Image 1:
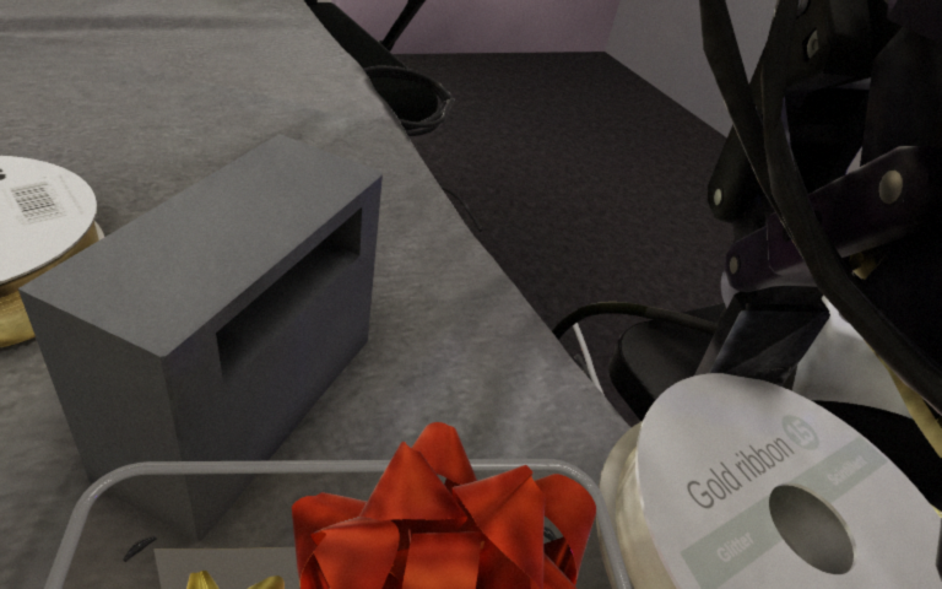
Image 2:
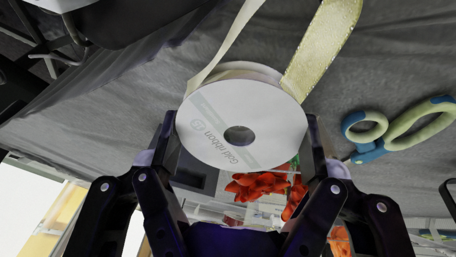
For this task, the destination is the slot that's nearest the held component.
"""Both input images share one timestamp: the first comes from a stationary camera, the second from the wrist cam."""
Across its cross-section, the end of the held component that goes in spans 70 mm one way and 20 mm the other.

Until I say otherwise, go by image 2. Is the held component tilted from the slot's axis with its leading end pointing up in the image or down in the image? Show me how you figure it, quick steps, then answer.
Leading end at x=222, y=159
50 mm back along its center line: x=243, y=116
If it were straight, that would be at x=251, y=129
The difference has a component of 12.4 px up in the image
At about 1.3 px/mm, that's 12.4 / 1.3 = 9.5 mm
Its back end leans asin(9.5 / 50) = 11° that way, so its leading end points down in the image
=> down
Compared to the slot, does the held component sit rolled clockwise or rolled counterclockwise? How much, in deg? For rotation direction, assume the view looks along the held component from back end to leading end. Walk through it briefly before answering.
Across its leading end, its midline runs from x=210, y=156 to x=235, y=162
Matched to the slot, that would run from x=210, y=156 to x=235, y=162
So it's rolled about 0°
=> 0°
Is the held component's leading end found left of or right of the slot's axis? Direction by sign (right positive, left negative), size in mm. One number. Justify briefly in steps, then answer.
Leading end at x=222, y=159, slot at x=179, y=174
Gap along the axis ≈ 100.0 mm
Pushed straight in, it lands at x=194, y=188
Its miss has a component of 17.2 px right
Scale that way ≈ 0.79 px/mm
Offset = 17.2 / 0.79 = 21.8 mm
=> 21.8
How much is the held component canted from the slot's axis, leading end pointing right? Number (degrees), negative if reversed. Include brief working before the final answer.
Leading end at x=222, y=159
50 mm back along its center line: x=243, y=116
If it were straight, that would be at x=251, y=129
The difference has a component of 6.1 px left
At about 1.44 px/mm, that's 6.1 / 1.44 = 4.2 mm
Its back end leans asin(4.2 / 50) = 5° that way, so its leading end points right
=> 5
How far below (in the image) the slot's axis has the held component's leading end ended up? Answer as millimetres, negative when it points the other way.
15.7
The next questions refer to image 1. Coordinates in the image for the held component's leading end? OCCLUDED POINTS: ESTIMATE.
x=617, y=466
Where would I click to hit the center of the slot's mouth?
x=300, y=287
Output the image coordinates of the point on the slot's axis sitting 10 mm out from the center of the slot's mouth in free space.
x=329, y=300
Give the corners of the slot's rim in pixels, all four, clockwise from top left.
x=215, y=333, x=363, y=205, x=359, y=255, x=222, y=389
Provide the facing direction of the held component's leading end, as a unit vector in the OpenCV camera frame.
[-0.90, -0.43, 0.00]
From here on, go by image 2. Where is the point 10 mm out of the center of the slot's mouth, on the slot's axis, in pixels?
x=180, y=171
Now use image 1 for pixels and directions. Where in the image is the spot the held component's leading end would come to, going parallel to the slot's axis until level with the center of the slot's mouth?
x=245, y=303
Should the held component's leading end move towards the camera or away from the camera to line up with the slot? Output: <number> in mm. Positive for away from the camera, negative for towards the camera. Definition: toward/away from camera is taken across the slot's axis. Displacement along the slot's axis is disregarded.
25.1
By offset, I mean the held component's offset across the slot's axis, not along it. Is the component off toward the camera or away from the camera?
toward the camera
